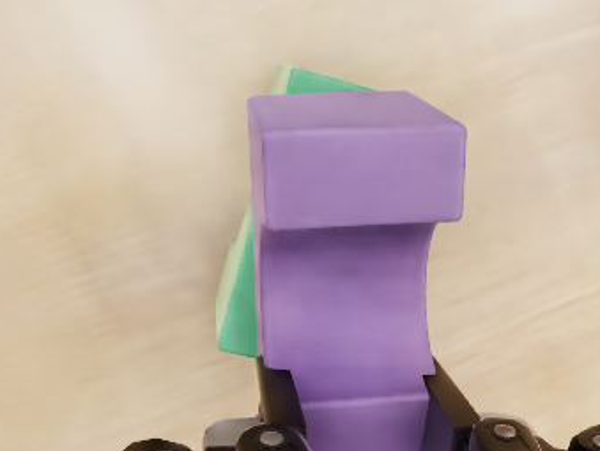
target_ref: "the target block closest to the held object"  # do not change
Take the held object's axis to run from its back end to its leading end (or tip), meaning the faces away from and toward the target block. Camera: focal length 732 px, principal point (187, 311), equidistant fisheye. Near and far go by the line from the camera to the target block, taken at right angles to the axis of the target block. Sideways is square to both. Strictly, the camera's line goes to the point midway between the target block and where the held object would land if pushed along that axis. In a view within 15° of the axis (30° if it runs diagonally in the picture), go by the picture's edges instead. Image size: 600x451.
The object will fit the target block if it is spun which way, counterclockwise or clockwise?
clockwise
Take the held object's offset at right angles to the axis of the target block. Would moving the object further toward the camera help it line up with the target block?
Yes
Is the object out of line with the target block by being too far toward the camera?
No
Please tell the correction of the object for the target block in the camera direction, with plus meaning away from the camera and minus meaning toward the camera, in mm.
-2.1 mm
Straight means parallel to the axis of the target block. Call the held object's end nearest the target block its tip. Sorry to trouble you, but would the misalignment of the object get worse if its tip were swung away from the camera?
No
